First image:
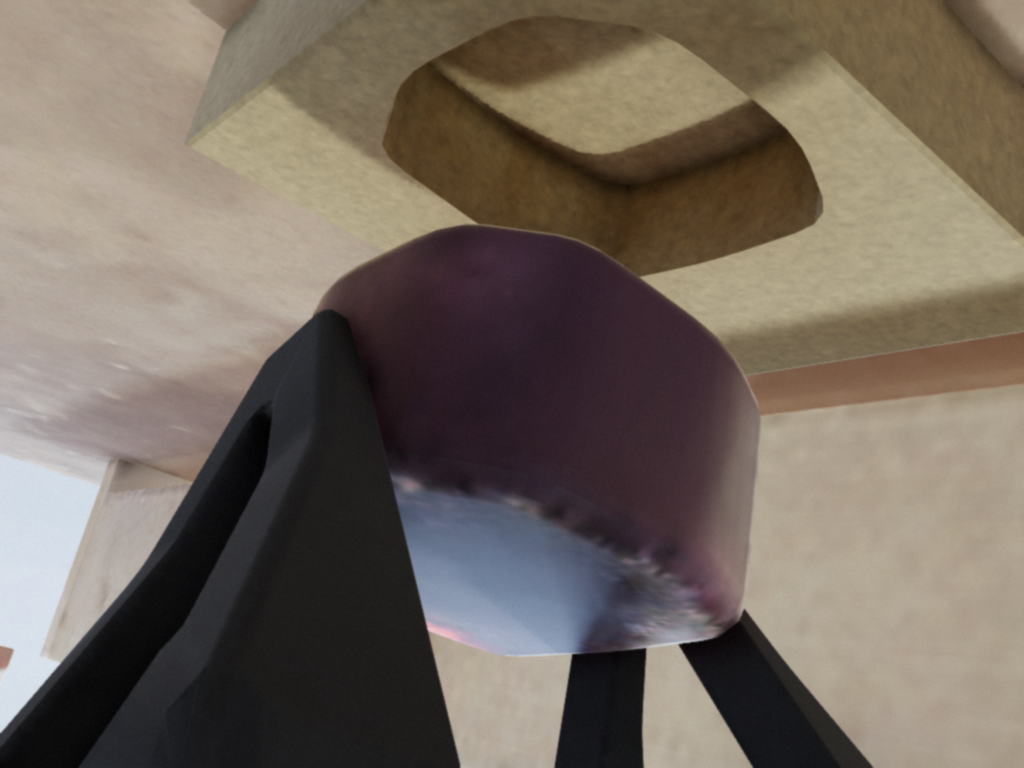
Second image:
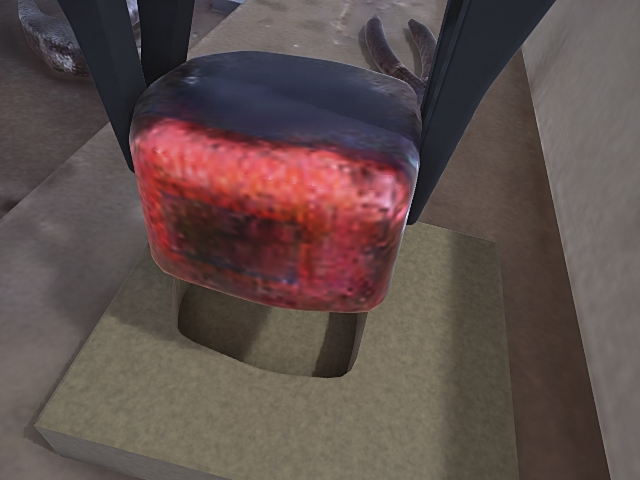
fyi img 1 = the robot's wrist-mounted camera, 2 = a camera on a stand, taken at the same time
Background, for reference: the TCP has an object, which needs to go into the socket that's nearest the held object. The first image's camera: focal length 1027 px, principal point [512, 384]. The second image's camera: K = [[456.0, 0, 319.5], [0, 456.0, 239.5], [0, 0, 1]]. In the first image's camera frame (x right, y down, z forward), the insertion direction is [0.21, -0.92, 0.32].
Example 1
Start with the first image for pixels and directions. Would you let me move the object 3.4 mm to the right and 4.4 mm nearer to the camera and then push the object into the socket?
Not yet. Swing the object's back end 10 degrees further from the camera, pivoting on its leading end. Then make that move, and push it straight in.
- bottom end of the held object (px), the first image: [528, 367]
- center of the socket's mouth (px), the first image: [592, 176]
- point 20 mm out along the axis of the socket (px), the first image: [568, 288]
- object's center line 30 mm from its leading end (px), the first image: [487, 549]
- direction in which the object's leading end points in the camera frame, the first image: [0.20, -0.85, 0.48]
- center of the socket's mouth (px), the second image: [278, 281]
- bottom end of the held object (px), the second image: [284, 227]
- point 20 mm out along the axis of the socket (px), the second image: [284, 242]
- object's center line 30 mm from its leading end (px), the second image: [288, 122]
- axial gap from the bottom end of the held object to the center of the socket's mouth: 32.4 mm
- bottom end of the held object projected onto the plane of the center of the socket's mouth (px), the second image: [274, 295]
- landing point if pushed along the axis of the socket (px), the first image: [569, 185]
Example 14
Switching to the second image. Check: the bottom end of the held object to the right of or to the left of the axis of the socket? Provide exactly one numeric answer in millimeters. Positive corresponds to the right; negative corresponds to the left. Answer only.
-0.8
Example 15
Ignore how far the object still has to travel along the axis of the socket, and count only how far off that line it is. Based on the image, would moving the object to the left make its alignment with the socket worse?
Yes
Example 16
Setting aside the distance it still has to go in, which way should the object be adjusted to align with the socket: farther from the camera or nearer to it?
Farther
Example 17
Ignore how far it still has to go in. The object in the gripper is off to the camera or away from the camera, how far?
To the camera, 5.5 mm.
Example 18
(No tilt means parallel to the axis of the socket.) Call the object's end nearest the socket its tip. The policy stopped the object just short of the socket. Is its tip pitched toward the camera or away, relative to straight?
Its tip is pitched toward the camera.
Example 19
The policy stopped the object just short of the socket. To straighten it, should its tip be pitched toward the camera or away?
Its tip should be pitched away from the camera.
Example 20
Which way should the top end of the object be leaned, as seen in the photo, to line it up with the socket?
Right
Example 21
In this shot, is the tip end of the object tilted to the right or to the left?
It's tilted to the right.
